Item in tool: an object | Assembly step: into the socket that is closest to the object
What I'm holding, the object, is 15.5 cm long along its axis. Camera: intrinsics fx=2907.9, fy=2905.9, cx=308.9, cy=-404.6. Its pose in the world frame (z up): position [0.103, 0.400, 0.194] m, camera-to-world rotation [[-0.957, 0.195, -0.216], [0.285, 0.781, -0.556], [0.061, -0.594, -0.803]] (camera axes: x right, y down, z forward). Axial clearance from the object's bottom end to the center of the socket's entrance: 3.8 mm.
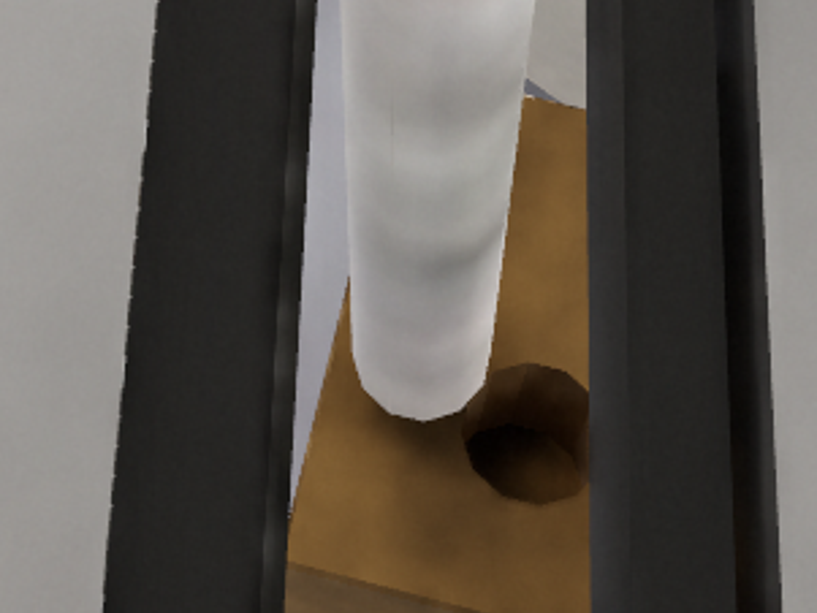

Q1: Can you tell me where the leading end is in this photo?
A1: (421,358)
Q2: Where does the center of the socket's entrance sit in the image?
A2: (534,432)
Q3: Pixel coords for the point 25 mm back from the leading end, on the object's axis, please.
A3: (427,232)
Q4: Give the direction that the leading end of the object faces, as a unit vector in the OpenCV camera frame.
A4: [0.02, 0.48, 0.87]
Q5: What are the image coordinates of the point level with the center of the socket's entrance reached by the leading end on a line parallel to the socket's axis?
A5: (415,382)
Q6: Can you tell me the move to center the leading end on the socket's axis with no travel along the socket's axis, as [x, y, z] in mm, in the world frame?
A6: [-5.8, 4.7, 0.0]
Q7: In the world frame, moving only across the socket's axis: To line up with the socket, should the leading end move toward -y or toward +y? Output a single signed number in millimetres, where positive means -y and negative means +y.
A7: -5
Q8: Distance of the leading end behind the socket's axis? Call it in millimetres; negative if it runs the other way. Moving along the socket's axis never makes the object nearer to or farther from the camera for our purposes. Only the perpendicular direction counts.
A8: 1
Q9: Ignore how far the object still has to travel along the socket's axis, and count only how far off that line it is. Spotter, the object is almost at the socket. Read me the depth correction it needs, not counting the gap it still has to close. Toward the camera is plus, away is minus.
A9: +1 mm
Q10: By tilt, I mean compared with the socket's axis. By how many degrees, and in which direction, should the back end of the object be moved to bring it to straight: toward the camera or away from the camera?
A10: 9°, away from the camera
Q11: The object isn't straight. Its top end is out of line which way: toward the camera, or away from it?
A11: toward
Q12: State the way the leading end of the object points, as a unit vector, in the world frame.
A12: [-0.12, -0.10, -0.99]
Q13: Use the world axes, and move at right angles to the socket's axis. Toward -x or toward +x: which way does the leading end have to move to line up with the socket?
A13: -x
